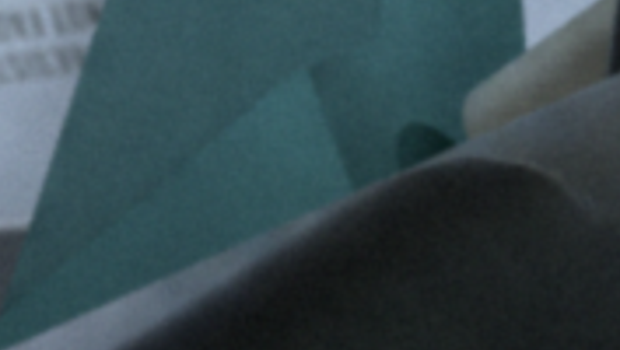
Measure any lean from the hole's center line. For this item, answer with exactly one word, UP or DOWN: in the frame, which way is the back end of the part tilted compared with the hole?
DOWN
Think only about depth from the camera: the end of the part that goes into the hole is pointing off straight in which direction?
Away from the camera
